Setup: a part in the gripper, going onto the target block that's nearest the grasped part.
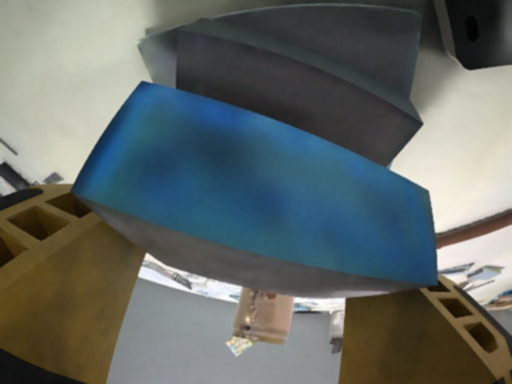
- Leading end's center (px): (269, 206)
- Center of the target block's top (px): (282, 143)
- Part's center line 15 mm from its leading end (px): (260, 252)
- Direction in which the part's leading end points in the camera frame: [0.19, -0.87, 0.46]
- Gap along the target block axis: 29.7 mm
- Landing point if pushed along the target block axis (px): (280, 144)
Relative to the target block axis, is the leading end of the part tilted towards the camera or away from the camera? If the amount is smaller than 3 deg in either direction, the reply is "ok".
Towards
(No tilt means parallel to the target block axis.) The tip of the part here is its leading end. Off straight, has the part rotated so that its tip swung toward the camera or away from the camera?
Toward the camera
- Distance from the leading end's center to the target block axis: 0.8 mm
